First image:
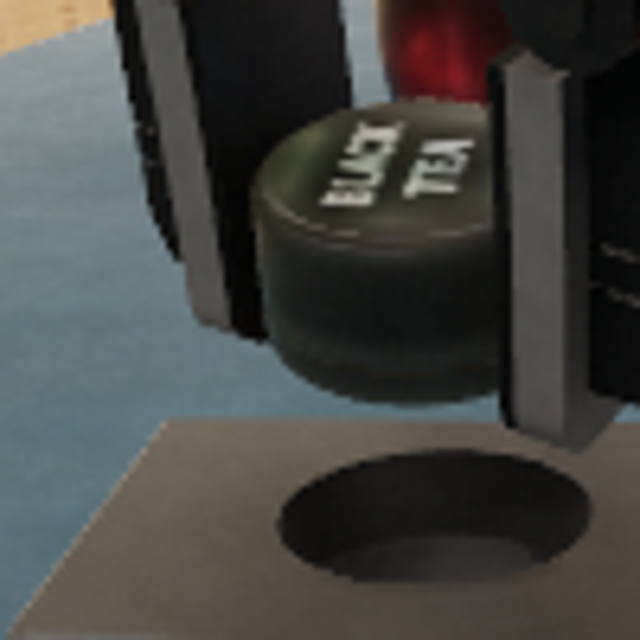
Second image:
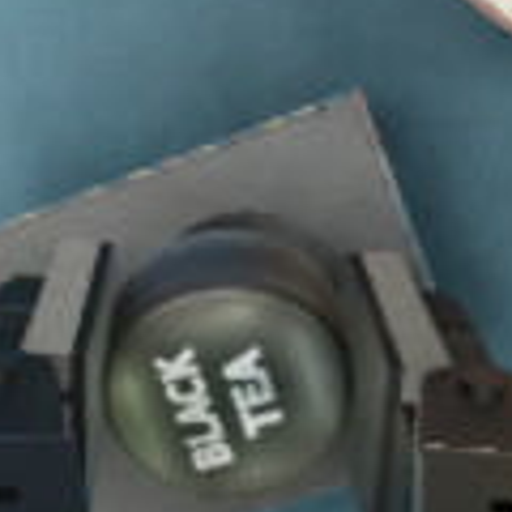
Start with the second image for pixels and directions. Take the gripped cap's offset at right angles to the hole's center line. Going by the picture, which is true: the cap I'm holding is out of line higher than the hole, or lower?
higher
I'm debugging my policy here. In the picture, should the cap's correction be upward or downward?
Downward
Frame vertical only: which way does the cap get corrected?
Toward the bottom
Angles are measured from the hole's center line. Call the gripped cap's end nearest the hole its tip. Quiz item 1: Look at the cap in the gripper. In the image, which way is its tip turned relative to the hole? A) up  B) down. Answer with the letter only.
A
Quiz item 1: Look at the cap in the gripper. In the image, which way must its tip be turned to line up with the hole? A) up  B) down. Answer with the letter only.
B
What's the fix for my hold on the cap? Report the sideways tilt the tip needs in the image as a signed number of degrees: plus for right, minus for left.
7.2°
